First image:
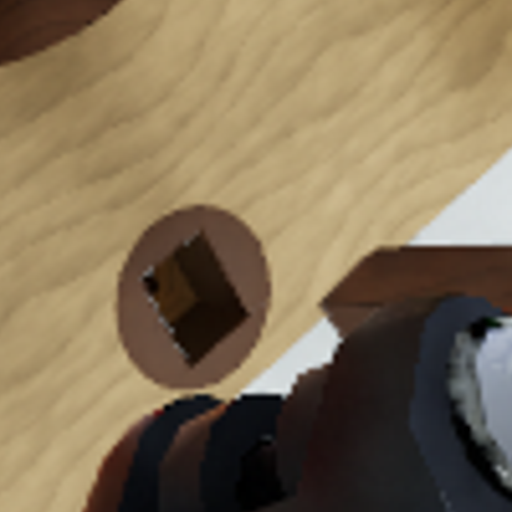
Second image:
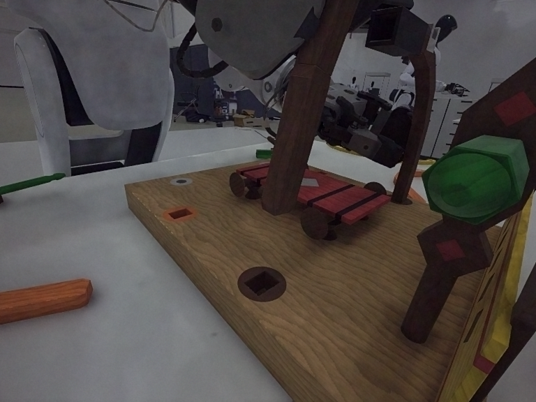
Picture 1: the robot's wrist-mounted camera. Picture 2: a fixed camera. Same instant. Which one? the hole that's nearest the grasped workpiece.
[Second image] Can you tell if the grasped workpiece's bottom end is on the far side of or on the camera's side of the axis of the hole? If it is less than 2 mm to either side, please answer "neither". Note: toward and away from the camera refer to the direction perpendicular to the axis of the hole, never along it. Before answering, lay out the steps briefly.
The second image: leading end at (276, 210), hole at (262, 282)
The first image: leading end at (364, 320), hole at (195, 299)
Let g be the gap along the axis, d the offset away from the second image's camera, and s the offset to the right in the second image
s ≈ 4.5 mm
In the second image it looks 35.4 mm out along the axis: 0.73 g + 0.68 d - 0.01 s = 35.4
In the first image it looks 20.8 mm out along the axis: 0.57 g - 0.81 d - 0.09 s = 20.8
Solving: g = 44.1 mm, d = 4.8 mm
=> far side
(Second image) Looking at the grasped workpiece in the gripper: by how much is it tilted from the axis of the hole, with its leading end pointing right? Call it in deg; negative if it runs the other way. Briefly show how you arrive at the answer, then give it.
Leading end at (276, 210)
50 mm back along its center line: (302, 109)
If it were straight, that would be at (285, 107)
The difference has a component of 17.8 px right
At about 2.3 px/mm, that's 17.8 / 2.3 = 7.7 mm
Its back end leans asin(7.7 / 50) = 9° that way, so its leading end points left
=> -9
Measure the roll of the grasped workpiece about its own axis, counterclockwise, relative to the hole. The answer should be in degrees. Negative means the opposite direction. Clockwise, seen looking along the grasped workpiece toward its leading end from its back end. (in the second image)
4
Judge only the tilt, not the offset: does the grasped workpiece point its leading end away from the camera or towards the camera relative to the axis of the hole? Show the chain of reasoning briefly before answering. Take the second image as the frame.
If it were straight, the grasped workpiece would be seen about 63° from end-on
It's seen about 68° from end-on
Its back end leans 68 - 63 = 5° away from the camera, so its leading end points towards the camera
=> towards
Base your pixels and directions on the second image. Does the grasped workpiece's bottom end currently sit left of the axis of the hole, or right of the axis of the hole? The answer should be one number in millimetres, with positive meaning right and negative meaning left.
4.5
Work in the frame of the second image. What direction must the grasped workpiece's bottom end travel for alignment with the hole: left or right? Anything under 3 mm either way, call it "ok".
left
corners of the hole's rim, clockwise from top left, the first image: (143, 280), (201, 232), (245, 316), (190, 364)
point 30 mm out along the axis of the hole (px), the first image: (318, 338)
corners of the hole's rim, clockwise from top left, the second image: (244, 283), (265, 271), (279, 282), (258, 295)
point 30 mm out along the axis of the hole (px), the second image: (265, 238)
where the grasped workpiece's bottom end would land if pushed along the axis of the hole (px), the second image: (270, 277)
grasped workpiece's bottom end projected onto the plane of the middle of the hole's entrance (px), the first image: (175, 264)
